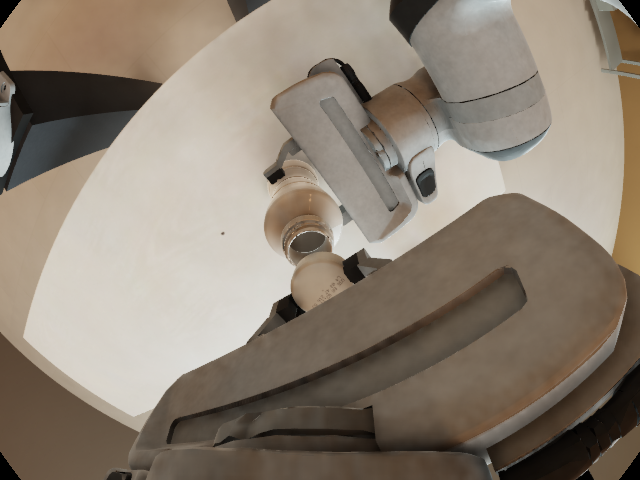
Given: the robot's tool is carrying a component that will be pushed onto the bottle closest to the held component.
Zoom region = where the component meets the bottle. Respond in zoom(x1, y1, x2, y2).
zoom(270, 190, 400, 320)
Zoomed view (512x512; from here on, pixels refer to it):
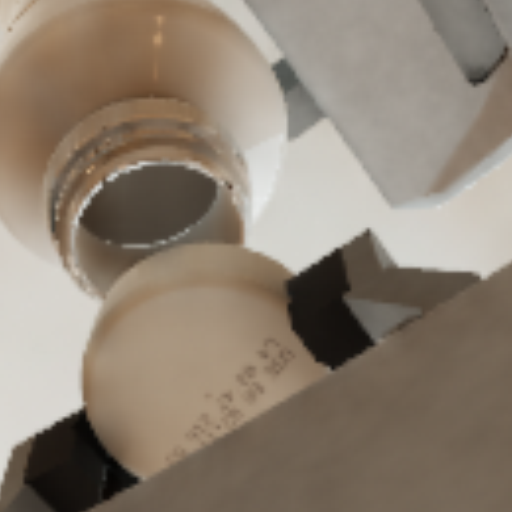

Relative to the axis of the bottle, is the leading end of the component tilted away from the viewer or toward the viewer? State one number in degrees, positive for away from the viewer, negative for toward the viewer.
14

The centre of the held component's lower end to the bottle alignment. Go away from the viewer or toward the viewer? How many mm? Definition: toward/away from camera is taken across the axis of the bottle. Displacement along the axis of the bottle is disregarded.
6.0 mm toward

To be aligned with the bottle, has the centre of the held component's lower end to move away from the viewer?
No

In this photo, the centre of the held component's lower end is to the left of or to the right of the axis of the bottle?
Right

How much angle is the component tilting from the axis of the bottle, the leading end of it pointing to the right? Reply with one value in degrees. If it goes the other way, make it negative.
10

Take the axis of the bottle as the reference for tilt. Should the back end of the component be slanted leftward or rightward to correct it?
It should be slanted rightward.
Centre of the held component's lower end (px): [211, 356]
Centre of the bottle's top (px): [158, 239]
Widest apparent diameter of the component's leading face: 243 px
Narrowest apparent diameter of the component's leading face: 218 px
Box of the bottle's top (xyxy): [65, 155, 249, 317]
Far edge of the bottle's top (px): [180, 313]
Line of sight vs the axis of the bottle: 31°
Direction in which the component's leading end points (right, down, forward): [0.07, -0.29, 0.95]
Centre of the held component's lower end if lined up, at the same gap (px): [183, 333]
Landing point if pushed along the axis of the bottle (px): [183, 262]
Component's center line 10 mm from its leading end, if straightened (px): [223, 395]
